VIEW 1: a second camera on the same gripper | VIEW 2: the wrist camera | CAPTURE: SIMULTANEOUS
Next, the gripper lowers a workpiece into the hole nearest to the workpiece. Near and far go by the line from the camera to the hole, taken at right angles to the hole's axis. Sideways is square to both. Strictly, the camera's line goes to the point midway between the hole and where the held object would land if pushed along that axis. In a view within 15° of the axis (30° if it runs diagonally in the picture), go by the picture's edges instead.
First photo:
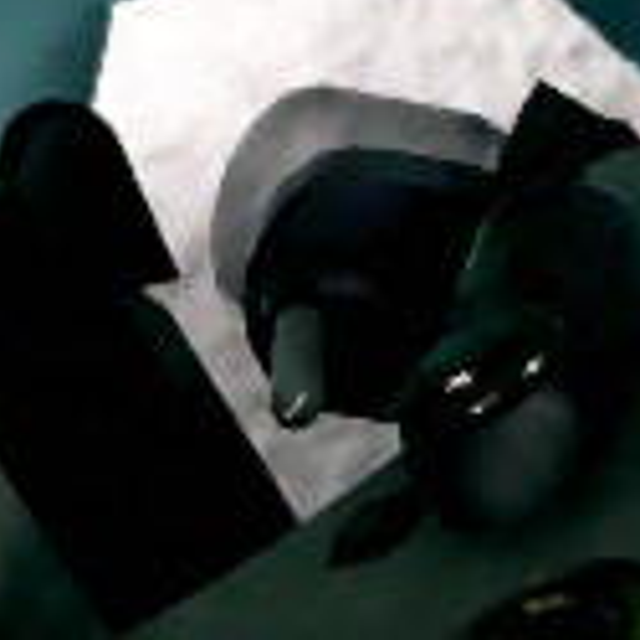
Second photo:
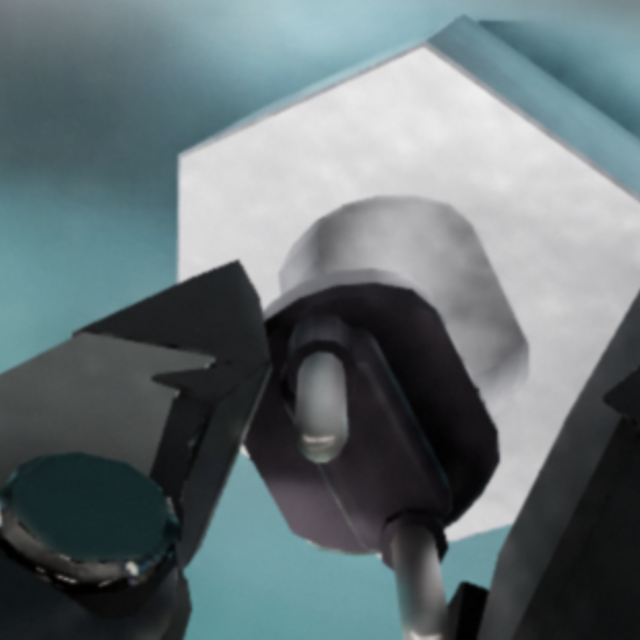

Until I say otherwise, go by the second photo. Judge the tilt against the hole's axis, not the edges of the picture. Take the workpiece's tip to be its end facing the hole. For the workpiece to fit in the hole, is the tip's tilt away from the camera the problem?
Yes

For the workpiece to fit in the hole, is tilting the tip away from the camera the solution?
No

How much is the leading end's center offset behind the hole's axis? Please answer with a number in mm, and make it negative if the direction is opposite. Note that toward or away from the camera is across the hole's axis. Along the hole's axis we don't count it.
-0.2

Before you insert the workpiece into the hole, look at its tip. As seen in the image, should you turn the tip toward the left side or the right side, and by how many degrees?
The right side, 13 degrees

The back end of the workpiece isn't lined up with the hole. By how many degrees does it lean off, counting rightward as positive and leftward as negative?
+13°

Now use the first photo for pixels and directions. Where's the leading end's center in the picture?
[403, 270]

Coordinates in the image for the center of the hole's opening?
[374, 232]

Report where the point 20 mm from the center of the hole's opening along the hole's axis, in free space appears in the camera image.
[401, 269]

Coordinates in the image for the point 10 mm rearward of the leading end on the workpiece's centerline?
[407, 324]

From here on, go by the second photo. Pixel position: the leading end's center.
[362, 397]

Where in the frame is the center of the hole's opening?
[401, 322]

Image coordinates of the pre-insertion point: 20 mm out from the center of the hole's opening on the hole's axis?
[362, 399]

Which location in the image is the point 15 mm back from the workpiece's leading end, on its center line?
[368, 466]

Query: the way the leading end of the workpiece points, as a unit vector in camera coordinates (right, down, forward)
[-0.06, -0.15, 0.99]

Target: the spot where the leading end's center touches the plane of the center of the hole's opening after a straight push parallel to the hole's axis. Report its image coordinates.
[401, 320]

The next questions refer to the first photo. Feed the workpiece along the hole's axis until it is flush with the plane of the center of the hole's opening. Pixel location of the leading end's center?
[376, 233]
